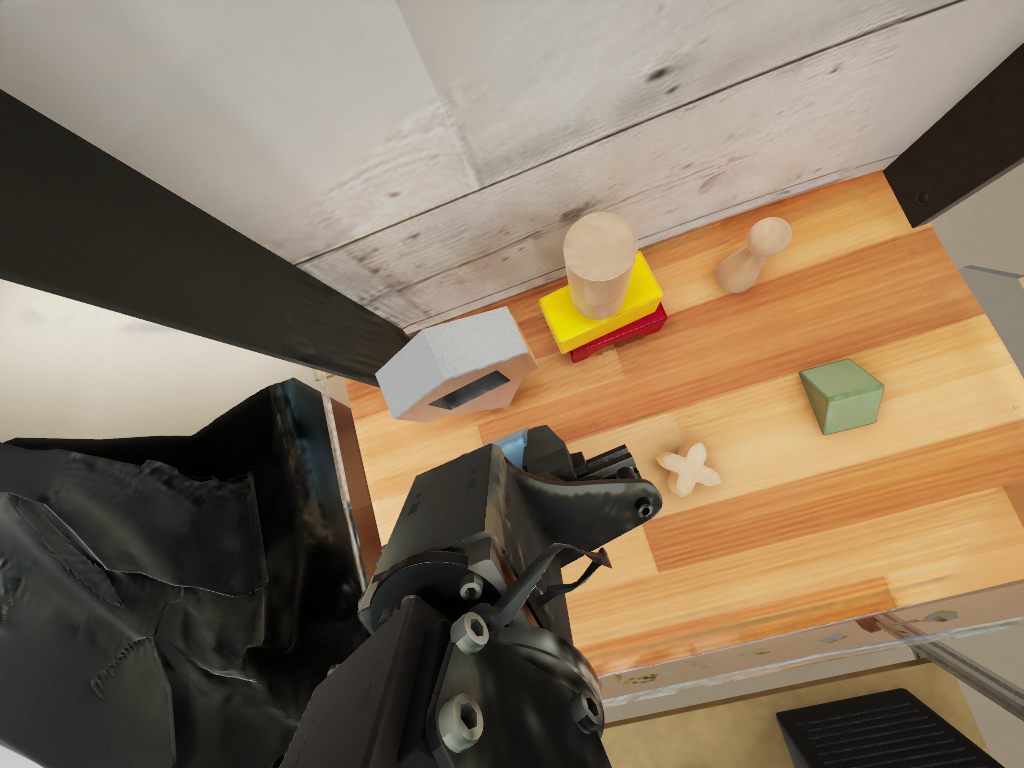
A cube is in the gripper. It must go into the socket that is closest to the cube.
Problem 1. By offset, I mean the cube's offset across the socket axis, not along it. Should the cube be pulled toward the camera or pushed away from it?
pushed
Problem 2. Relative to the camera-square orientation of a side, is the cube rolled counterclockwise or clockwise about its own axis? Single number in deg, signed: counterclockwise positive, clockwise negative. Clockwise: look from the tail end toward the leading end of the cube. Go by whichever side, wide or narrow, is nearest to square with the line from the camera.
13
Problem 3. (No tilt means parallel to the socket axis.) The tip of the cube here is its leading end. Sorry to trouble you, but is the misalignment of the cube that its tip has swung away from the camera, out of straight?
No
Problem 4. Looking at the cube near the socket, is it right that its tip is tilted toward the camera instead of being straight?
Yes
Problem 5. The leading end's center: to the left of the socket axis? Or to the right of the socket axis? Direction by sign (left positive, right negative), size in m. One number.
0.000
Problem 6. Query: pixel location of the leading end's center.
(494, 443)
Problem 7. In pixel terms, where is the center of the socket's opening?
(471, 391)
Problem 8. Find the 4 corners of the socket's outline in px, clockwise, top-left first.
(426, 404), (496, 369), (510, 380), (451, 410)
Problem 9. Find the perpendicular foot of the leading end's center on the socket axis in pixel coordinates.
(495, 444)
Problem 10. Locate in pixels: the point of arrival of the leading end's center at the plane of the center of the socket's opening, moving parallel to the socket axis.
(470, 389)
